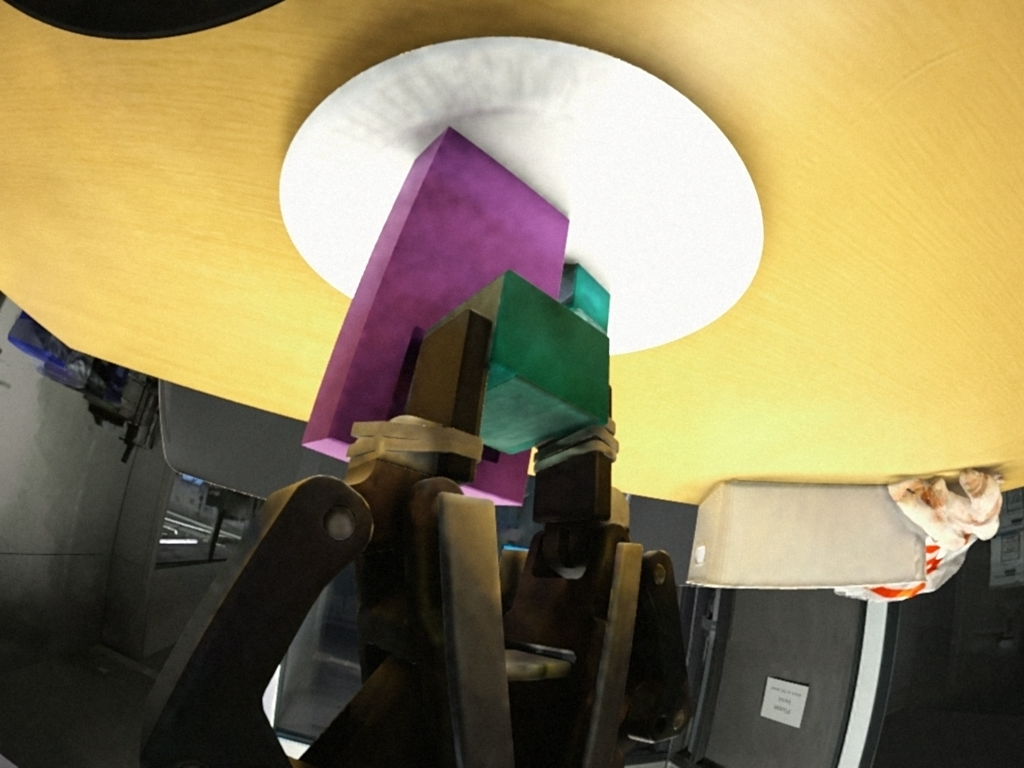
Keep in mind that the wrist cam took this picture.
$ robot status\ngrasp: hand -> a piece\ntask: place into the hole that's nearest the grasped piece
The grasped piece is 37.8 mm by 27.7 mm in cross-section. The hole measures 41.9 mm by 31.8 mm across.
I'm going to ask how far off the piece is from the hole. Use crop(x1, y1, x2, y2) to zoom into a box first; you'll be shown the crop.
crop(310, 290, 640, 620)
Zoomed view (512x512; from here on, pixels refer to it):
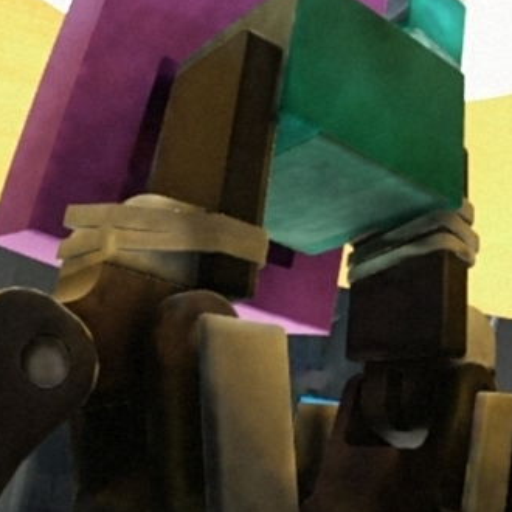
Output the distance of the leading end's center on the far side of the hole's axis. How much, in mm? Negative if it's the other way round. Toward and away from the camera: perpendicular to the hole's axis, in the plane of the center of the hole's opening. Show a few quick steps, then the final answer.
Leading end at (244, 163), hole at (228, 168)
Gap along the axis ≈ 6.2 mm
Pushed straight in, it lands at (226, 167)
Its miss has a component of 1.5 px toward the camera
Scale that way ≈ 4.07 px/mm
Offset = 1.5 / 4.07 = 0.4 mm
Final answer: -0.4
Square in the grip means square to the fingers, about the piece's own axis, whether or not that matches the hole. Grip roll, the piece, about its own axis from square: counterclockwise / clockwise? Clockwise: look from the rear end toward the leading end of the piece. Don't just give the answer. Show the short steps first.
Across its leading end, its midline runs from (232, 229) to (256, 102)
Square in the fingers, that would run from (235, 230) to (253, 101)
So it's rolled about 3° clockwise
Final answer: clockwise
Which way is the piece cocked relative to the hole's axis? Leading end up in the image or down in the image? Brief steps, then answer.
Leading end at (244, 163)
30 mm back along its center line: (350, 110)
If it were straight, that would be at (353, 133)
The difference has a component of 23.6 px up in the image
At about 6.19 px/mm, that's 23.6 / 6.19 = 3.8 mm
Its rear end leans asin(3.8 / 30) = 7° that way, so its leading end points down in the image
Final answer: down
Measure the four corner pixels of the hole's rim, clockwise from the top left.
(161, 53), (318, 137), (291, 274), (116, 206)
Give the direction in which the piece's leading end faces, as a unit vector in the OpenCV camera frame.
[-0.64, 0.30, 0.71]
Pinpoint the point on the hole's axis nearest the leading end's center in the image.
(246, 163)
